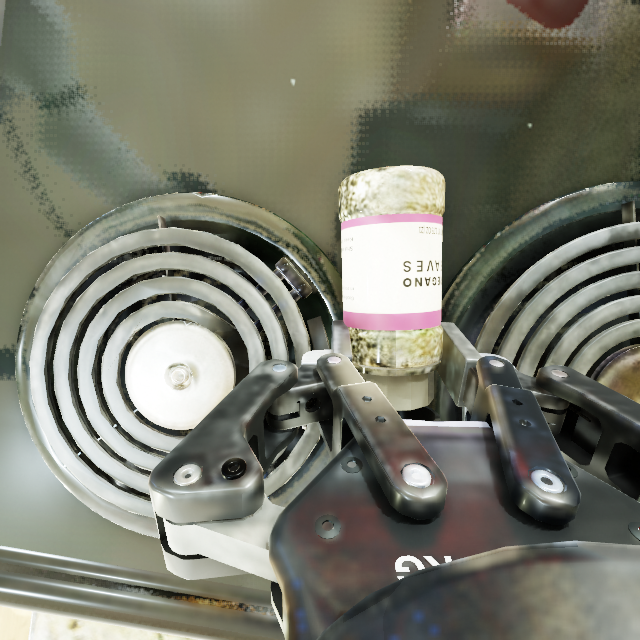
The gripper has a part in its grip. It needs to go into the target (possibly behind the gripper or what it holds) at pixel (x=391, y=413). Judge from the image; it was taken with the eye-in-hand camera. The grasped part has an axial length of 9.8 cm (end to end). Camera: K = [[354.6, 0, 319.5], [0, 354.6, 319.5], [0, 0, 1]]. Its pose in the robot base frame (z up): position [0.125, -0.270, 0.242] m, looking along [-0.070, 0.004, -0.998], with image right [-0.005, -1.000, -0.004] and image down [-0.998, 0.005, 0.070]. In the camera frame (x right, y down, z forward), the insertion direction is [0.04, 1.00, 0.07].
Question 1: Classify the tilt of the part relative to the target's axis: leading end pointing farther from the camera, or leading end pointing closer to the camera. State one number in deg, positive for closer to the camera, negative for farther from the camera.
-3

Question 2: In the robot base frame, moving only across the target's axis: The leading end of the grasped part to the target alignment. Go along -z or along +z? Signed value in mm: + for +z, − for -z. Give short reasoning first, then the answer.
Move right ≈ -0.2 mm, along [0.03, -0.98, 0.19]
Move farther from the camera ≈ 0.1 mm, along [0.00, -0.19, -0.98]
z: -0.2 × 0.19 + 0.1 × -0.98 = -0.1 mm
Answer: -0.1

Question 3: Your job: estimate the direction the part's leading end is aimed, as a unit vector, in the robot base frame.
[-1.00, -0.03, -0.06]

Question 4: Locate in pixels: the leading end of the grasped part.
(391, 395)

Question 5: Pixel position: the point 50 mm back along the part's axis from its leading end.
(390, 289)

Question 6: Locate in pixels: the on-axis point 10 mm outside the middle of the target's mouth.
(390, 393)

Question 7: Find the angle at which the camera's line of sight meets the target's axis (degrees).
71 degrees

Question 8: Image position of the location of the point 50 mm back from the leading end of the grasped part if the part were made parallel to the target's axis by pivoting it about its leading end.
(389, 289)

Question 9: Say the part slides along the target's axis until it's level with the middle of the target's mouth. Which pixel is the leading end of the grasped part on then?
(391, 413)
